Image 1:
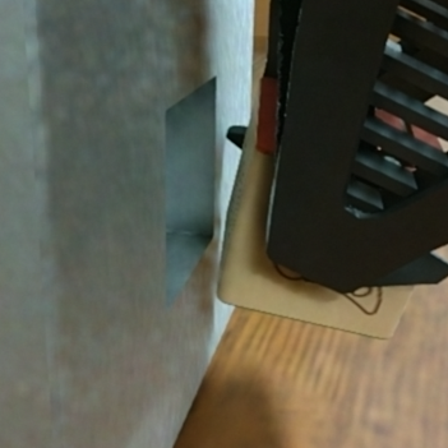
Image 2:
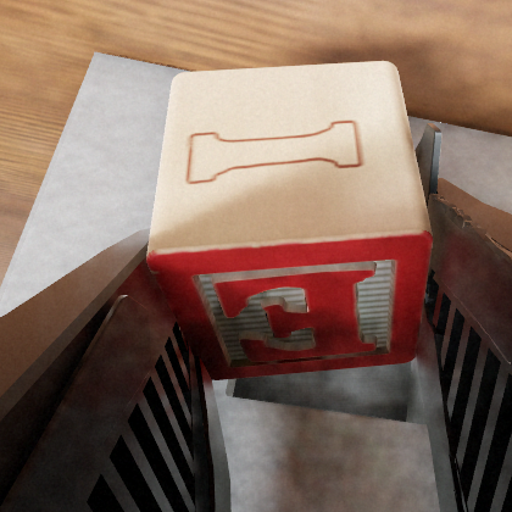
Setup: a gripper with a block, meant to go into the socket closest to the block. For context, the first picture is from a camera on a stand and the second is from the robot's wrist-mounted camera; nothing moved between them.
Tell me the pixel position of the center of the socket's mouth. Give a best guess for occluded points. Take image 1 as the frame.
(193, 184)
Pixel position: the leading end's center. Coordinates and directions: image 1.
(238, 183)
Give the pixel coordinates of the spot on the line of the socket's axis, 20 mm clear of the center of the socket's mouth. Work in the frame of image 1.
(315, 195)
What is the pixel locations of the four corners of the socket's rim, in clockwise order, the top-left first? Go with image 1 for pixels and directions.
(165, 111), (216, 74), (213, 236), (166, 313)
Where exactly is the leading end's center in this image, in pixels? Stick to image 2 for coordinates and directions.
(307, 286)
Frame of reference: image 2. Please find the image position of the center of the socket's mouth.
(341, 314)
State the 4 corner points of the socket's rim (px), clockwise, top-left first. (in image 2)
(263, 214), (440, 246), (428, 425), (224, 395)
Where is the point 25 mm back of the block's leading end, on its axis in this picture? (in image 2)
(291, 172)
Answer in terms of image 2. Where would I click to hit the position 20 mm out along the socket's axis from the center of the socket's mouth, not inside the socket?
(361, 266)
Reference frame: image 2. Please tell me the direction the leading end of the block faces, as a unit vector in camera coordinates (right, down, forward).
[-0.01, 0.59, 0.81]
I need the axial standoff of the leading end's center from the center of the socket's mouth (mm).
6 mm
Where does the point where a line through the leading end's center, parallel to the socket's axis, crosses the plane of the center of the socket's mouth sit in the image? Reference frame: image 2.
(304, 300)
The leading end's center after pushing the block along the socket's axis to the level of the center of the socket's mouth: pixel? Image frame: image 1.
(202, 180)
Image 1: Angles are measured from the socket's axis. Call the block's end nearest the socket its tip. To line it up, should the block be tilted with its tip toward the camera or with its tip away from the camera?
Tilt it 13.8° with its tip away from the camera.
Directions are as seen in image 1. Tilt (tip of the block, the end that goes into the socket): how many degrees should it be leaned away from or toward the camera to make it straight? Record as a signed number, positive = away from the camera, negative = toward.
13.8°
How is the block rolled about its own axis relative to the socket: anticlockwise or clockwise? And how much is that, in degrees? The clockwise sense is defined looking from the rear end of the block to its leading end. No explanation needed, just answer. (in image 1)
Anticlockwise, 11.1 degrees
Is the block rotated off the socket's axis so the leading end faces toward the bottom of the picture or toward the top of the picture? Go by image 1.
Up
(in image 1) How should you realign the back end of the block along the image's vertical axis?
Tilt it up
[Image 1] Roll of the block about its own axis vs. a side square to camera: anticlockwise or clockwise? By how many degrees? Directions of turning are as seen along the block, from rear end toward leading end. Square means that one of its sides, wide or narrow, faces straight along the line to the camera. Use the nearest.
Anticlockwise, 29.9 degrees
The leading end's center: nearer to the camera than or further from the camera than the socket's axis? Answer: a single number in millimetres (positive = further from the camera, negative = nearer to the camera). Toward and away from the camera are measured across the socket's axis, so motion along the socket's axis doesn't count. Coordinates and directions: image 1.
7
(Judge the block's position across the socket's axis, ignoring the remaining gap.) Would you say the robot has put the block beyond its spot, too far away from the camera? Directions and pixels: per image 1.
Yes
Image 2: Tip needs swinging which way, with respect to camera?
Away from the camera.
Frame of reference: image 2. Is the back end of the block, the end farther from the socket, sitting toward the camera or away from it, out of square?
Away from it
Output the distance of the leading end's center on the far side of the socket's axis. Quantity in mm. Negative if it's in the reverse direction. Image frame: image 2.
0
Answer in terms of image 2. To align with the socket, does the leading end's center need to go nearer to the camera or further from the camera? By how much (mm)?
0 mm
